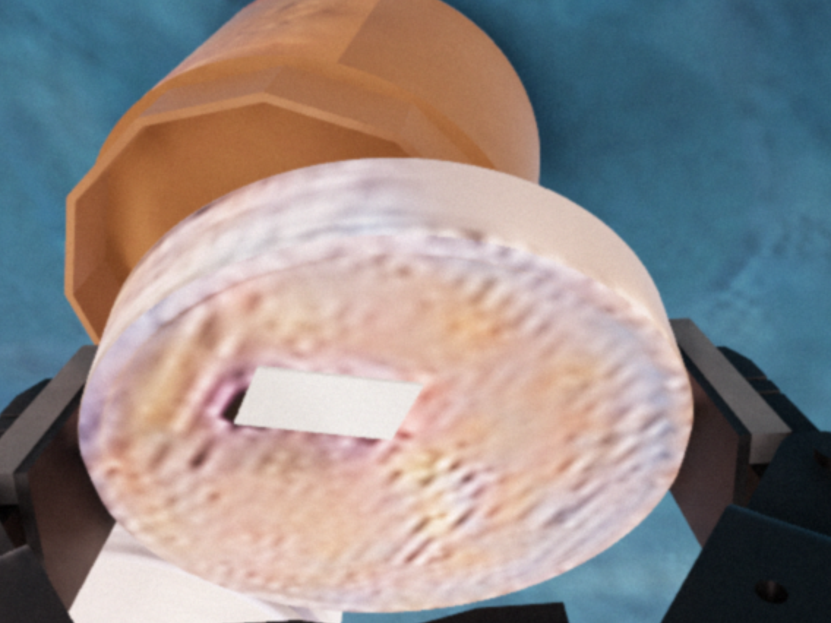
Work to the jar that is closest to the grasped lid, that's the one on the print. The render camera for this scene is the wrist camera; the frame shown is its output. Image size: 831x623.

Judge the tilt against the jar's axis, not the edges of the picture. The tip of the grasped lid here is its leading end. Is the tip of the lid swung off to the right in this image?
No.

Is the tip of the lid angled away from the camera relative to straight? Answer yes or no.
no

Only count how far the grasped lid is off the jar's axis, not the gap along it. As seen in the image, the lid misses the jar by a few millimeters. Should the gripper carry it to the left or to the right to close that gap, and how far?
To the left, 19.5 mm
